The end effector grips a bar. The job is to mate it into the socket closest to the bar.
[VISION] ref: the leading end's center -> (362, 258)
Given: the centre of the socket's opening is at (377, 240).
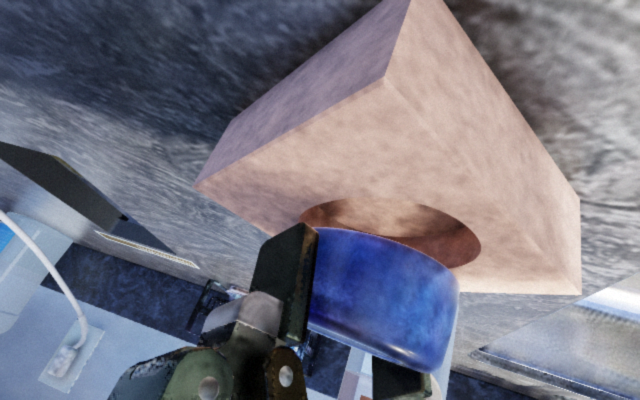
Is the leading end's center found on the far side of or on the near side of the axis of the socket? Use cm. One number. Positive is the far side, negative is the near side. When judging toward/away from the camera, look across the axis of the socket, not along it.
-0.4
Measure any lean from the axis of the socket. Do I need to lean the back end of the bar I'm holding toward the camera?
Yes.
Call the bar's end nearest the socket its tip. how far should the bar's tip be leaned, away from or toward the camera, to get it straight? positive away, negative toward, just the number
+5.2°
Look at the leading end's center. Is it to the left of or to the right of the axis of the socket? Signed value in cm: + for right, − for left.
-0.4
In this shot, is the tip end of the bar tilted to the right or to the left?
It's tilted to the right.
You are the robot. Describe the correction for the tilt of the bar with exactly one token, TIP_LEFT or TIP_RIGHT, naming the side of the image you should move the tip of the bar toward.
TIP_LEFT
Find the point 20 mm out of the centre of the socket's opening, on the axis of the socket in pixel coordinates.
(364, 287)
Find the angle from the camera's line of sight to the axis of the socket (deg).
66.3°
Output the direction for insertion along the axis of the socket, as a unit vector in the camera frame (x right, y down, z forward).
[0.32, -0.83, 0.45]
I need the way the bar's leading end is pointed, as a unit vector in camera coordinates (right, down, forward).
[0.37, -0.86, 0.36]
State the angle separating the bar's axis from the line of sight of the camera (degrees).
75.1°
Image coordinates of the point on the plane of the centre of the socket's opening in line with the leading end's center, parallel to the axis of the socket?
(369, 233)
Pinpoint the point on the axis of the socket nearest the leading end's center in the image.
(370, 265)
